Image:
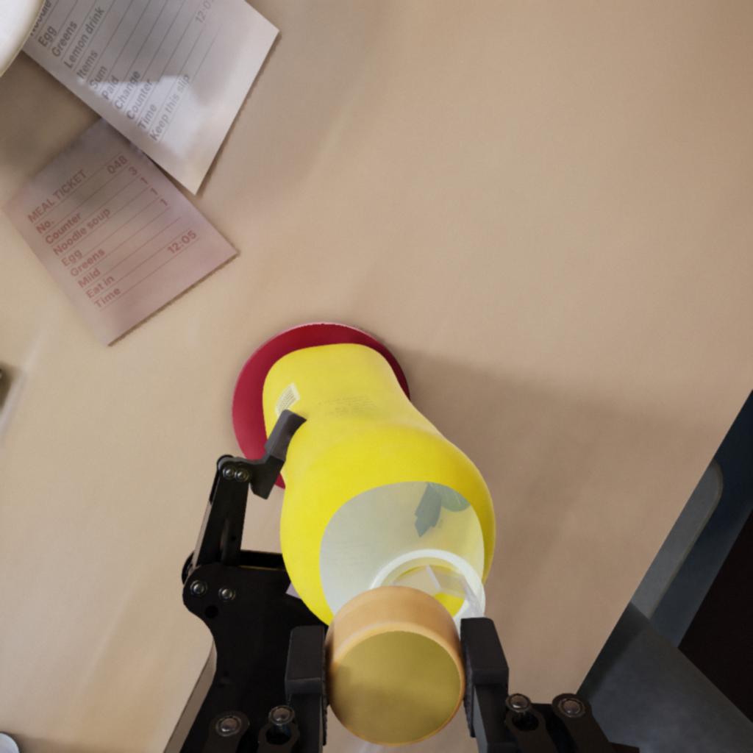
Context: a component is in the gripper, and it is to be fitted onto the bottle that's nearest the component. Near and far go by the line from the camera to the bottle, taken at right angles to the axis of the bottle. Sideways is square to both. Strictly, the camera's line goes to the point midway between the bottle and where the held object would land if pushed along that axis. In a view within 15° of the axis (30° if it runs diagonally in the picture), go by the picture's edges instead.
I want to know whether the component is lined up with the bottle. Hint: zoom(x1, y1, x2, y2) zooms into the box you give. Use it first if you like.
zoom(300, 443, 610, 753)
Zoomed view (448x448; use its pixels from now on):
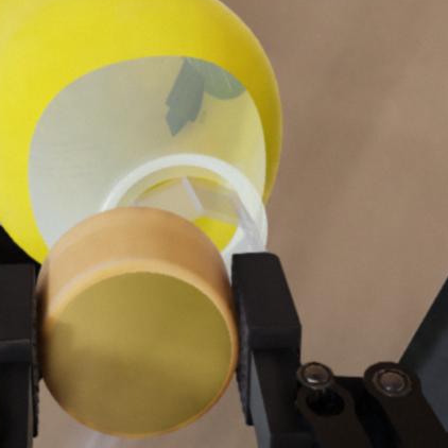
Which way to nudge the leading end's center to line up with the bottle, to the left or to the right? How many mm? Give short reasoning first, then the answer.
Leading end at (132, 292), bottle at (201, 279)
Gap along the axis ≈ 3.8 mm
Pushed straight on, it lands at (128, 280)
Its miss has a component of 67.4 px to the left
Scale that way ≈ 6.02 px/mm
Offset = 67.4 / 6.02 = 11.2 mm
So: Right, 11.2 mm
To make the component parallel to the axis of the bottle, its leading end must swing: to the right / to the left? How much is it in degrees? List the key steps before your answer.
Leading end at (132, 292)
10 mm back along its center line: (136, 329)
If it were straight, that would be at (145, 327)
The difference has a component of 8.9 px to the left
At about 6.53 px/mm, that's 8.9 / 6.53 = 1.4 mm
Its back end leans asin(1.4 / 10) = 8° that way, so its leading end points to the right
So: Left, 8°
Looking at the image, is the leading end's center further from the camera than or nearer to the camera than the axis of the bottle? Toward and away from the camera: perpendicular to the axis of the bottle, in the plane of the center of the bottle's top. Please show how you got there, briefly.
Leading end at (132, 292), bottle at (201, 279)
Gap along the axis ≈ 3.8 mm
Pushed straight on, it lands at (128, 280)
Its miss has a component of 29.2 px nearer to the camera
Scale that way ≈ 5.26 px/mm
Offset = 29.2 / 5.26 = 5.6 mm
So: Nearer
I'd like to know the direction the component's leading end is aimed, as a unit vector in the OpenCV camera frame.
[-0.04, -0.24, 0.97]
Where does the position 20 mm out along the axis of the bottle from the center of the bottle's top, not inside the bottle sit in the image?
(235, 349)
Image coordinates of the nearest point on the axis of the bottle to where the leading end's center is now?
(207, 291)
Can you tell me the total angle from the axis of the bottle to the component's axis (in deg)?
8°
